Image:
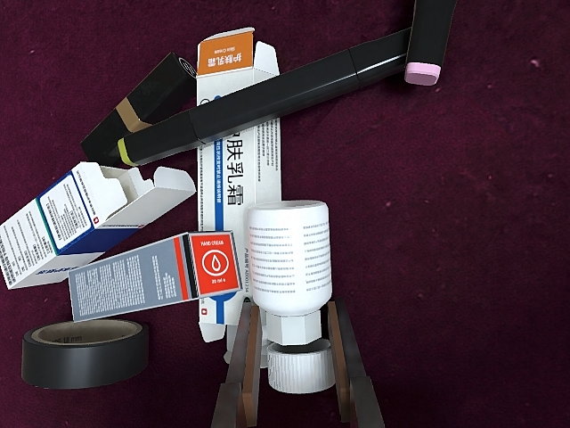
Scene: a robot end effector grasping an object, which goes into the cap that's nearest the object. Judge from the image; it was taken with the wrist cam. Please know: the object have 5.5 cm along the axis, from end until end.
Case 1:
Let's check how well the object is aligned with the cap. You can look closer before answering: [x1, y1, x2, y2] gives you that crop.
[160, 120, 410, 370]
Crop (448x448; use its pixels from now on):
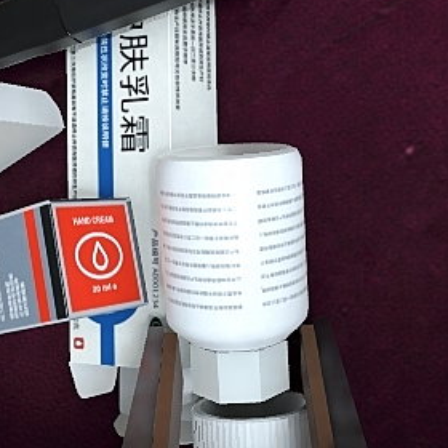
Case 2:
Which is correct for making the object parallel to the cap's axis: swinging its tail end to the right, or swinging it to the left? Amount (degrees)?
0°
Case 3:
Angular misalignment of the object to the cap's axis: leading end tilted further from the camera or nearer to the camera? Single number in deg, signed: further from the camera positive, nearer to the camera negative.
9
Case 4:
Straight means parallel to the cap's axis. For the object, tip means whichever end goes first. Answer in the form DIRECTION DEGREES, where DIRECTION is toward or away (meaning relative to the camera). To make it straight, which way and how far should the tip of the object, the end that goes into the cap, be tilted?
toward 9
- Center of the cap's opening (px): (252, 403)
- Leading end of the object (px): (241, 383)
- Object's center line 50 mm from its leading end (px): (228, 173)
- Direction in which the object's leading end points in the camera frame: [0.06, 0.99, 0.11]
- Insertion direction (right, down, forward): [0.06, 1.00, -0.05]
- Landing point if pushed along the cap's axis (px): (242, 406)
